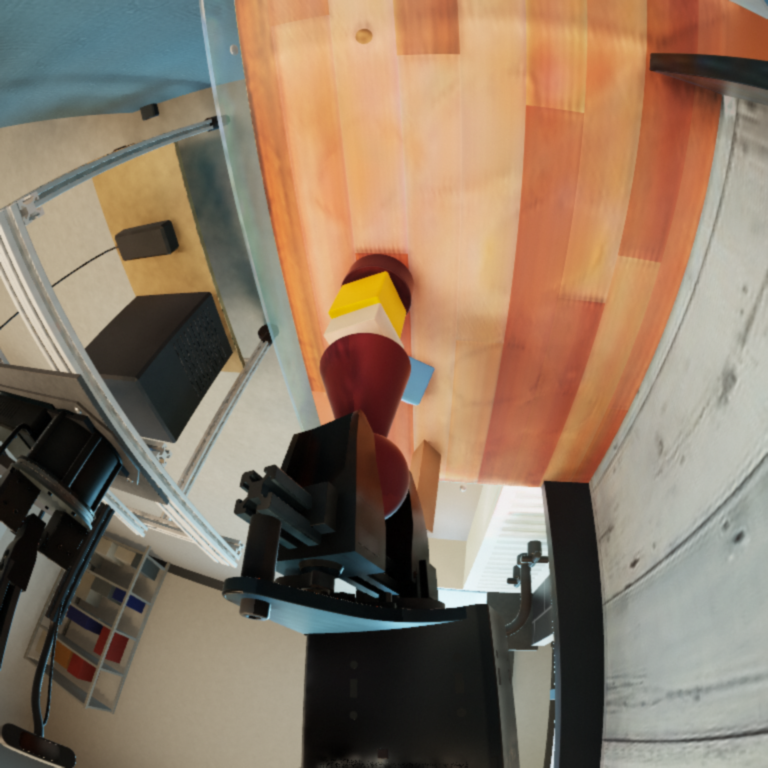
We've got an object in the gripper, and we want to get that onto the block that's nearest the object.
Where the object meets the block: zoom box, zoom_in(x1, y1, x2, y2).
zoom_in(300, 240, 500, 440)
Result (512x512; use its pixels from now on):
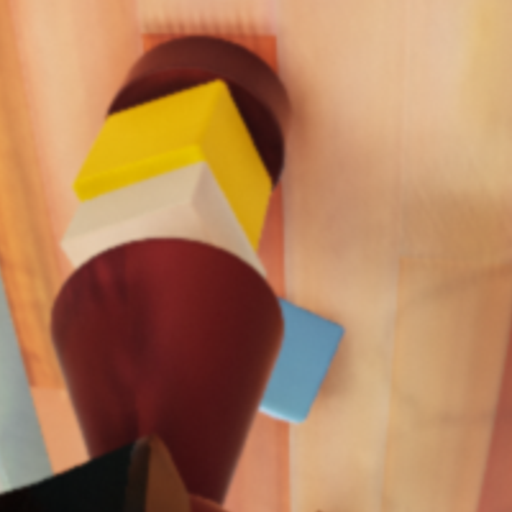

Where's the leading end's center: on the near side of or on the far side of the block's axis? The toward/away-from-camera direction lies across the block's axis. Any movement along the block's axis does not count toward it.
near side

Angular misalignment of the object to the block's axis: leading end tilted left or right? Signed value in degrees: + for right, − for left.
-11

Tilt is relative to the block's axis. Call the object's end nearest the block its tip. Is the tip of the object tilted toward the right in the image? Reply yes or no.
no
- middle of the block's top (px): (158, 281)
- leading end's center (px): (166, 326)
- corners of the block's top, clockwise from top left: (56, 243), (191, 200), (258, 319), (129, 352)
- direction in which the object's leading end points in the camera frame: [-0.02, -0.70, 0.71]
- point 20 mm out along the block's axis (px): (133, 353)
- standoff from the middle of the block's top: 18.3 mm
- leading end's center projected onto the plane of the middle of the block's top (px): (187, 261)
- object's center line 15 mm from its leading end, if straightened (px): (147, 388)
